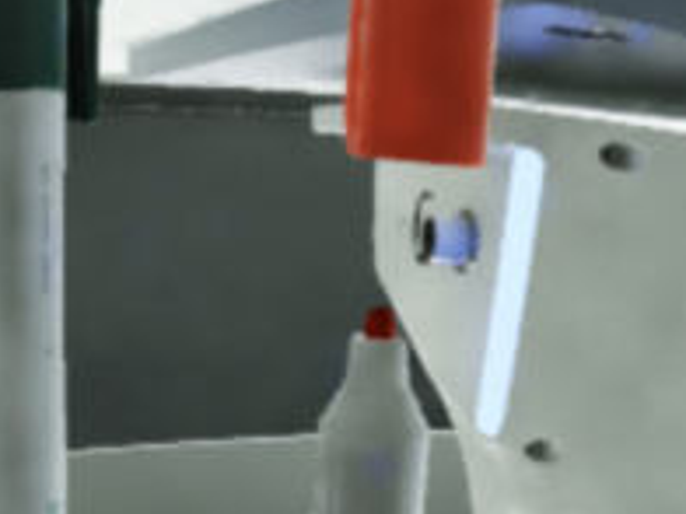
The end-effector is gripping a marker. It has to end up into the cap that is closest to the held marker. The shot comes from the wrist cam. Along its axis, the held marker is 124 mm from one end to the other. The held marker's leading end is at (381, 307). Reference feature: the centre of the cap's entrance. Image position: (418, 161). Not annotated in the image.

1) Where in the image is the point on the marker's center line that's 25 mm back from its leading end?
(370, 488)

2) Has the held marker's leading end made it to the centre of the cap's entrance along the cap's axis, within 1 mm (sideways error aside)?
No

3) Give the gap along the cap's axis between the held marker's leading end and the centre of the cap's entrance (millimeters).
19.2 mm

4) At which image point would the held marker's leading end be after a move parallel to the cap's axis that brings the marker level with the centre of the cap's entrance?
(389, 159)

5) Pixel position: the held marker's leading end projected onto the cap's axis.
(409, 305)

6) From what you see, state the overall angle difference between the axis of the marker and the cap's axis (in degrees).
2 degrees
